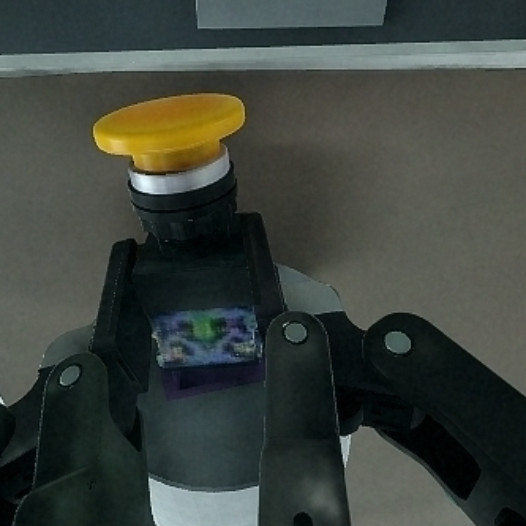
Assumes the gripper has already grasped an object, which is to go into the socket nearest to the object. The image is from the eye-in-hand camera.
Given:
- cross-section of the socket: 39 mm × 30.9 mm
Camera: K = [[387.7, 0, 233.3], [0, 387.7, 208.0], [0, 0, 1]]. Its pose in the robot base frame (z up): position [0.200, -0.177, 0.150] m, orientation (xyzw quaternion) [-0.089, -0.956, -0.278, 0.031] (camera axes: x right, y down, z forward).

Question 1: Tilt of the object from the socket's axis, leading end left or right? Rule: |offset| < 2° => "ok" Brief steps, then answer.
Leading end at [214, 335]
50 mm back along its center line: [188, 206]
If it were straight, that would be at [193, 213]
The difference has a component of 4.2 px left
At about 3.63 px/mm, that's 4.2 / 3.63 = 1.2 mm
Its back end leans asin(1.2 / 50) = 1° that way, so its leading end points right
Answer: ok
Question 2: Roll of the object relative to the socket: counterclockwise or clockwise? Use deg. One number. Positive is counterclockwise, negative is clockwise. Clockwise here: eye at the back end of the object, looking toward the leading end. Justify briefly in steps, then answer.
Across its leading end, its midline runs from [164, 339] to [265, 331]
Matched to the socket, that would run from [164, 346] to [264, 325]
So it's rolled about 10° clockwise
Answer: -10
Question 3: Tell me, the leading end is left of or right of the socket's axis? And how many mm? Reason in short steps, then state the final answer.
Leading end at [214, 335], socket at [223, 341]
Gap along the axis ≈ 6.9 mm
Pushed straight in, it lands at [217, 348]
Its miss has a component of 7.4 px left
Scale that way ≈ 2.84 px/mm
Offset = 7.4 / 2.84 = 2.6 mm
Answer: Left, 2.6 mm
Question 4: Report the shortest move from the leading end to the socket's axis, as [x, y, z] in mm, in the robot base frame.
[-2.5, 0.2, -2.8]
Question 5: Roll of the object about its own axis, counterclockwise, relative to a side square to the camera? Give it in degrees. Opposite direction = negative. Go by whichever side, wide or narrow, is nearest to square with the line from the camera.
-12
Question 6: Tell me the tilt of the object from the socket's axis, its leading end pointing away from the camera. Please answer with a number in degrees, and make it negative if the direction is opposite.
-5
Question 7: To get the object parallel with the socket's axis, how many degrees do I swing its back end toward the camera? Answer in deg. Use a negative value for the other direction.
5
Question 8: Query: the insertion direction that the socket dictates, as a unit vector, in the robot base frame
[0.06, 1.00, 0.00]
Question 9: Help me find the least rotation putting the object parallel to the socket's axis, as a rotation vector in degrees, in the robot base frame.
[-5, 0, -2]
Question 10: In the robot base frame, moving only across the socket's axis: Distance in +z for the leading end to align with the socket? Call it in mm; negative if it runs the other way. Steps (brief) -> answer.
Move right ≈ 2.6 mm, along [-1.00, 0.06, -0.06]
Move away from the camera ≈ 2.6 mm, along [0.06, 0.00, -1.00]
z: 2.6 × -0.06 + 2.6 × -1.0 = -2.8 mm
Answer: -2.8
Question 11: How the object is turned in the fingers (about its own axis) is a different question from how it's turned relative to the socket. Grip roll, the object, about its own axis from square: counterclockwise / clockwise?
Clockwise
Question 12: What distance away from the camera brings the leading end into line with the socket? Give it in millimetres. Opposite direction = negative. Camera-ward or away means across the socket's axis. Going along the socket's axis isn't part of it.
2.6
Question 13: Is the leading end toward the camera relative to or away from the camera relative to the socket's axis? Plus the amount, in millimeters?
Toward, 2.6 mm
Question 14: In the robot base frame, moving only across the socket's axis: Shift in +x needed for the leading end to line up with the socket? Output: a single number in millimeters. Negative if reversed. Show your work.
Move right ≈ 2.6 mm, along [-1.00, 0.06, -0.06]
Move away from the camera ≈ 2.6 mm, along [0.06, 0.00, -1.00]
x: 2.6 × -1.0 + 2.6 × 0.06 = -2.4 mm
Answer: -2.4
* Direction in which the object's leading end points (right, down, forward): [0.13, 0.88, 0.46]
